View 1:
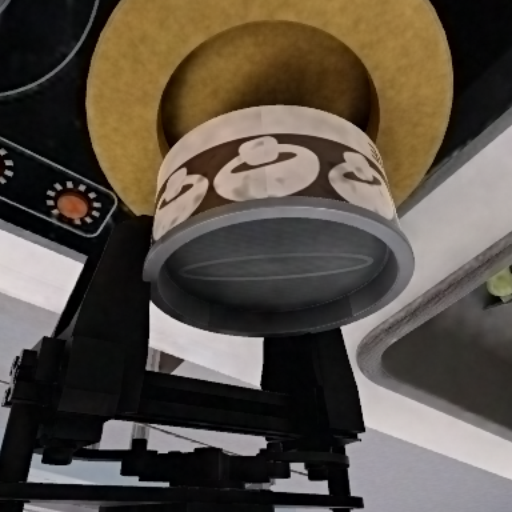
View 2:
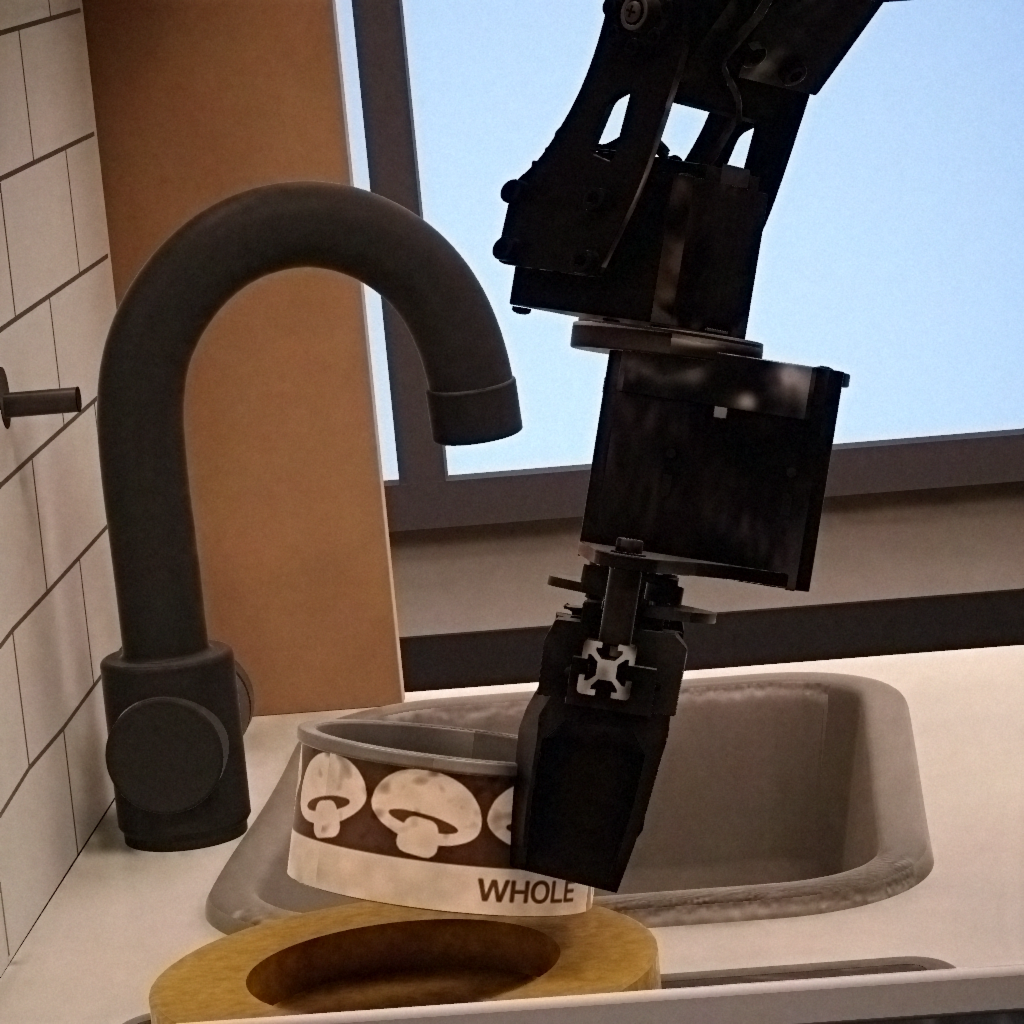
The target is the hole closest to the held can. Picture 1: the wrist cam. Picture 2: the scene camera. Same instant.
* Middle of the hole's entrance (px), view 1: (267, 136)
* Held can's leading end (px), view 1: (268, 192)
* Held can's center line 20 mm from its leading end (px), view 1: (273, 251)
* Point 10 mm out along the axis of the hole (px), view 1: (269, 154)
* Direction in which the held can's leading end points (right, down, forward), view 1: [-0.01, -0.82, 0.57]
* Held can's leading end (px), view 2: (439, 889)
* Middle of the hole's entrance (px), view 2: (403, 965)
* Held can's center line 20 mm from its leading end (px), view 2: (450, 794)
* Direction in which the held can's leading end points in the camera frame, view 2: [-0.11, 0.99, 0.04]
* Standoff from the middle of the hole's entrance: 0.0138 m
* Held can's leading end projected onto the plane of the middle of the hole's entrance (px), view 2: (446, 954)
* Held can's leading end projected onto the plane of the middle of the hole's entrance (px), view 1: (265, 165)
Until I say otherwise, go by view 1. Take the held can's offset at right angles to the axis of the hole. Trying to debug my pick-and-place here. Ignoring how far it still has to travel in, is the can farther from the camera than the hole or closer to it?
Farther
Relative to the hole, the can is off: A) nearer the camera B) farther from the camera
B
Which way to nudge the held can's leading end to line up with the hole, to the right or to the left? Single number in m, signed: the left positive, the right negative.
-0.0014
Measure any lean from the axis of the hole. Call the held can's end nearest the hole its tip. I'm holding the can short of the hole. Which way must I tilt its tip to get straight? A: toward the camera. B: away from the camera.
B
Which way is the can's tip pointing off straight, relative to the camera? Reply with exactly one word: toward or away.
toward
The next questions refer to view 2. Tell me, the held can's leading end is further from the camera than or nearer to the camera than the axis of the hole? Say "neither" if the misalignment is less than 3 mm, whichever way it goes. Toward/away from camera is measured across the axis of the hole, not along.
Further
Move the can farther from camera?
No
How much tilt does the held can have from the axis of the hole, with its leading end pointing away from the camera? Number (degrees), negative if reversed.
-7.4
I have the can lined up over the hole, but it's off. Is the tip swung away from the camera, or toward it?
Toward the camera.
